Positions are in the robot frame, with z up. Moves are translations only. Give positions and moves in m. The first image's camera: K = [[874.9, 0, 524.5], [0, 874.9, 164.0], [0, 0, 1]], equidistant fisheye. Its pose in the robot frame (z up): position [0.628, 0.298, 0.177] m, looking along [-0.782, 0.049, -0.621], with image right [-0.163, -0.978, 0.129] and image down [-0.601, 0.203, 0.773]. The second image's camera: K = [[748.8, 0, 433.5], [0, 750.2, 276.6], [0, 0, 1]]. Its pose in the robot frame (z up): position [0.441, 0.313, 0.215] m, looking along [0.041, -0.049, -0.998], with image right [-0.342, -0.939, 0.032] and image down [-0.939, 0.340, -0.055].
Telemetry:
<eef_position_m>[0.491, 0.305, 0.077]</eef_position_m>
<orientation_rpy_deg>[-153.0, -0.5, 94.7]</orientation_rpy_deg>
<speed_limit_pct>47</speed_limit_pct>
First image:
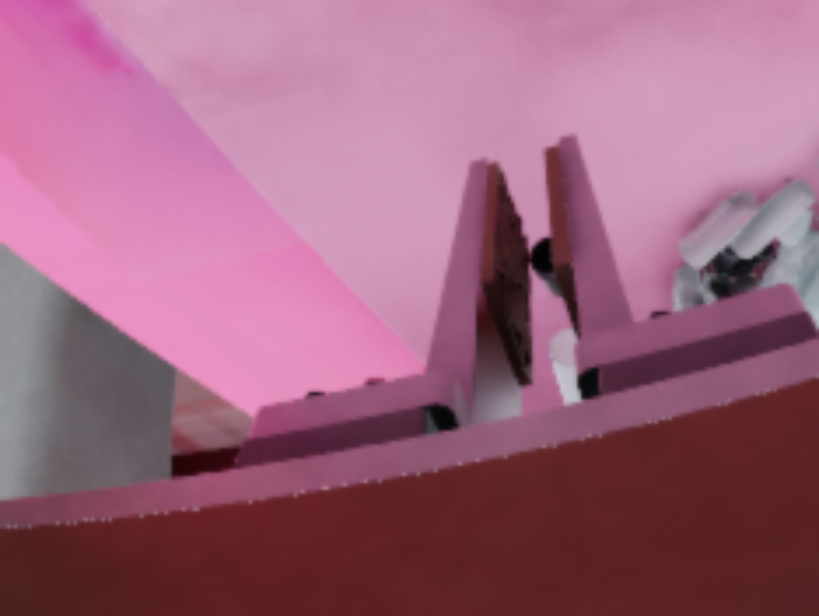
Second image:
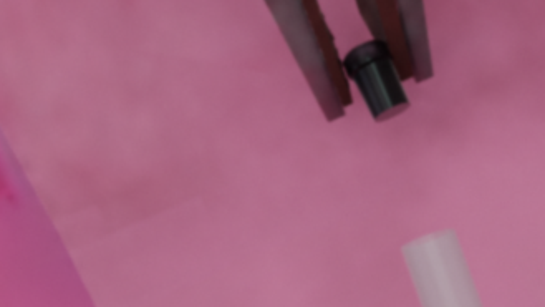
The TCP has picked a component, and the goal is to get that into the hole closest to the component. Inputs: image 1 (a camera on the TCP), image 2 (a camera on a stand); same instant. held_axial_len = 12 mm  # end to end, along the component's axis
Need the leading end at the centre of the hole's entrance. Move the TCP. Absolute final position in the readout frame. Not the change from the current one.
[0.468, 0.307, 0.081]
